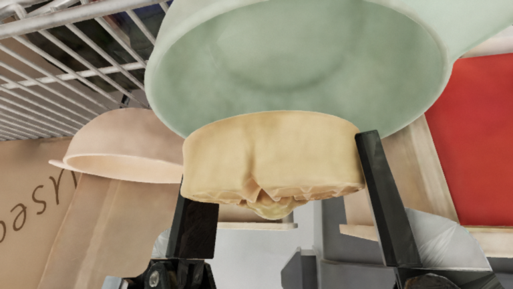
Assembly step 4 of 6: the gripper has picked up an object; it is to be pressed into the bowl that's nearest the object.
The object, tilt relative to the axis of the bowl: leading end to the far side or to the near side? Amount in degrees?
Near side, 3°
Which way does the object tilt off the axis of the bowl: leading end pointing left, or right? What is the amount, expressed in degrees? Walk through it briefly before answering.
Leading end at (269, 145)
30 mm back along its center line: (273, 216)
If it were straight, that would be at (270, 216)
The difference has a component of 3.5 px right
At about 2.5 px/mm, that's 3.5 / 2.5 = 1.4 mm
Its tail end leans asin(1.4 / 30) = 3° that way, so its leading end points left
Final answer: Left, 3°
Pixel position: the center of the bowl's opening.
(283, 122)
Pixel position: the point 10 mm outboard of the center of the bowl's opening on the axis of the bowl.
(283, 141)
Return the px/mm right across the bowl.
2.1
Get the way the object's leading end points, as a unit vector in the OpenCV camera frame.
[-0.04, -0.95, 0.32]
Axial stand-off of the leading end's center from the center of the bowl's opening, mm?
12.5 mm
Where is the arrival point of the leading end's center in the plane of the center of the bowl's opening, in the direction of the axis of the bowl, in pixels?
(269, 121)
